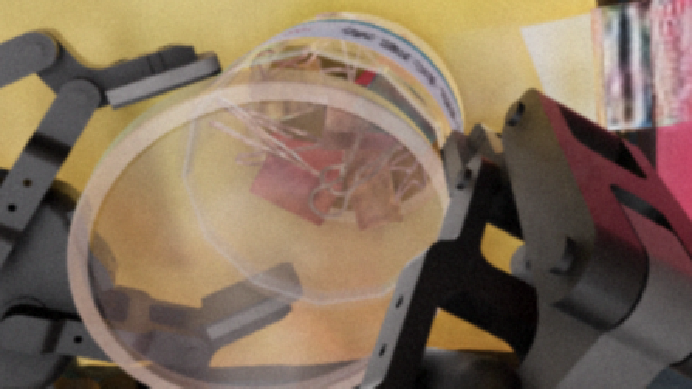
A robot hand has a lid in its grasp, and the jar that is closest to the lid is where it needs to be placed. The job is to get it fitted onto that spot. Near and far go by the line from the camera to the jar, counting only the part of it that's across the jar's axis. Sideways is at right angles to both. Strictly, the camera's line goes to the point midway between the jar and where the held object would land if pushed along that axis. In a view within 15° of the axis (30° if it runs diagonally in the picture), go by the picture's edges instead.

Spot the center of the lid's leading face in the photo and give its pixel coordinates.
(276, 243)

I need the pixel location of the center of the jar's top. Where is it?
(314, 185)

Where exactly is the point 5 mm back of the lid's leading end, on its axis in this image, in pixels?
(277, 254)

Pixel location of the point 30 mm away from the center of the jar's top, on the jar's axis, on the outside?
(287, 231)

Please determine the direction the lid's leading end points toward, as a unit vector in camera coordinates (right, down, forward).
[-0.21, -0.36, 0.91]

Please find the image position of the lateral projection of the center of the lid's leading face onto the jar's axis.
(279, 244)

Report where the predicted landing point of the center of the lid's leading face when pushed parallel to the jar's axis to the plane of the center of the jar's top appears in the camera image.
(312, 185)

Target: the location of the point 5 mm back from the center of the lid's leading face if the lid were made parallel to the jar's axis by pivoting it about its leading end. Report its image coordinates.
(270, 253)

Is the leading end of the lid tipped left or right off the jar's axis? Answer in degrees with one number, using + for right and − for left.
-19

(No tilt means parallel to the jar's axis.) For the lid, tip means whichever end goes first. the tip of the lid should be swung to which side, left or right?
right
